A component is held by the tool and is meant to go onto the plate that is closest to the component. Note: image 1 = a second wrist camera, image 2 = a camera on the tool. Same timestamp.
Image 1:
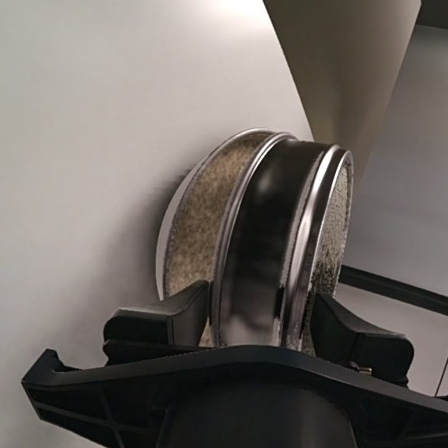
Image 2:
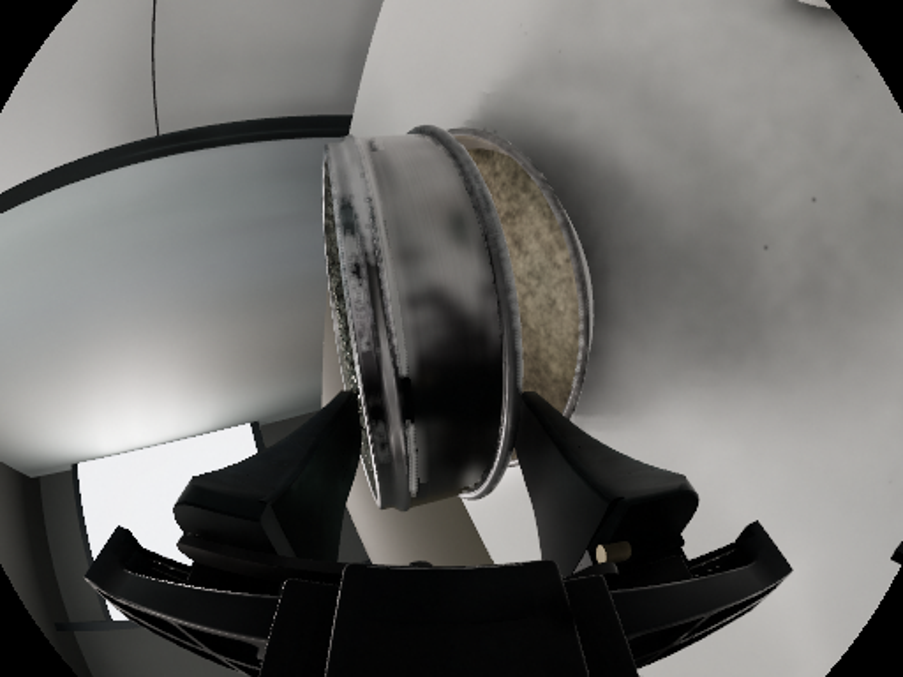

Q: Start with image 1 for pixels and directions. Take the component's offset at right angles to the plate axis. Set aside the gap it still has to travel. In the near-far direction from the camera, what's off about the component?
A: It's too near the camera.
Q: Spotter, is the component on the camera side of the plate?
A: Yes
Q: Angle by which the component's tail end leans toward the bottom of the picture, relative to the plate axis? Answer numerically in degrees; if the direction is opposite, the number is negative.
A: -5
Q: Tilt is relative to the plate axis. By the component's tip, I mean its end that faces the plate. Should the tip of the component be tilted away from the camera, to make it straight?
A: Yes
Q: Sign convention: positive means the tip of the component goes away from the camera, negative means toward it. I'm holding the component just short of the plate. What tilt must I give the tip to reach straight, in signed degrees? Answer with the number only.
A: 9
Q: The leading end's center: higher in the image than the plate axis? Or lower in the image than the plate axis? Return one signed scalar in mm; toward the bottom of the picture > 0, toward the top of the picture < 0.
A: 4.4
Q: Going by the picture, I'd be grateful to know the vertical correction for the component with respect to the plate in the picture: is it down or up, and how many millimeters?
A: Up, 4.4 mm
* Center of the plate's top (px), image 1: (257, 253)
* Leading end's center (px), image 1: (271, 262)
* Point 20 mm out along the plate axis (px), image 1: (277, 259)
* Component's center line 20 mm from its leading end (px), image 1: (295, 267)
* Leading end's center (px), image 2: (424, 315)
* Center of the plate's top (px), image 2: (444, 304)
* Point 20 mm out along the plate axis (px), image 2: (416, 310)
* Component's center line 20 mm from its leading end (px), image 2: (390, 320)
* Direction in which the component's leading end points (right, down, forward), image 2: [0.92, -0.16, 0.35]
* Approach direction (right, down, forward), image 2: [0.84, -0.21, 0.50]
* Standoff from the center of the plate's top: 21.0 mm
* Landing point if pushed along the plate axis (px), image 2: (454, 309)
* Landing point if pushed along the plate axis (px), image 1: (250, 256)
